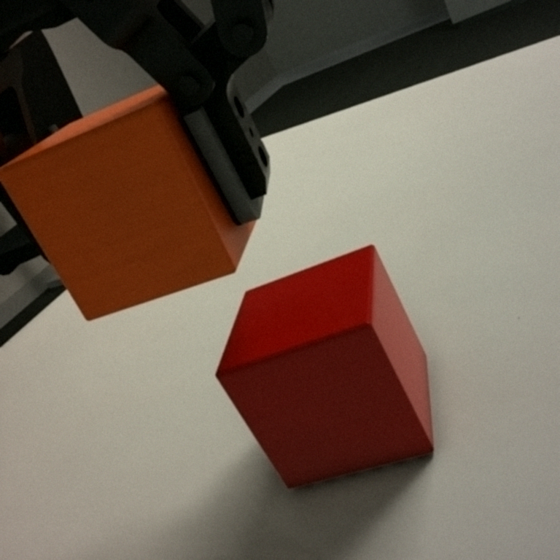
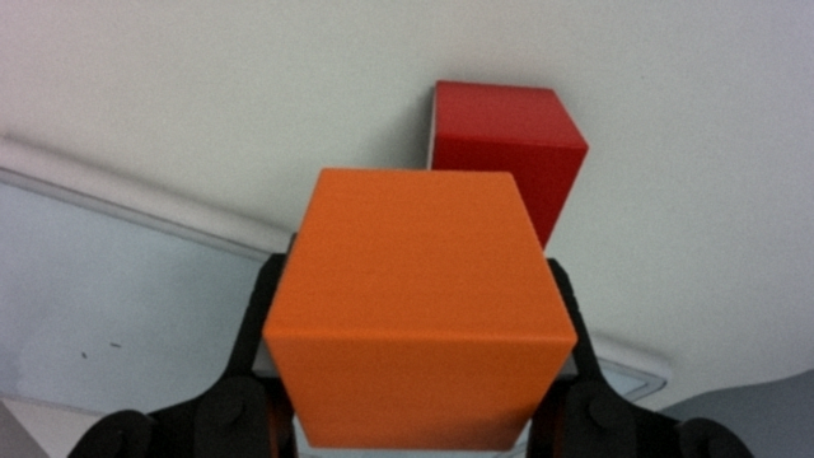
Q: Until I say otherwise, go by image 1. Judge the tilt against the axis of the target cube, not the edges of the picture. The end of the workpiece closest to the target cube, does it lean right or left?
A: It leans left.
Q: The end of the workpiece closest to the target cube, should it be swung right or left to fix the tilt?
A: It should be swung right.
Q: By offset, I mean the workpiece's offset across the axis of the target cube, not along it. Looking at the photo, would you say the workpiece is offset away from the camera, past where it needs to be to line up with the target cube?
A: Yes
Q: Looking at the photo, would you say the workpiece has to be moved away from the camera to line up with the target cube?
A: No
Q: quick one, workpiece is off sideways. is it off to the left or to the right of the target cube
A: to the left
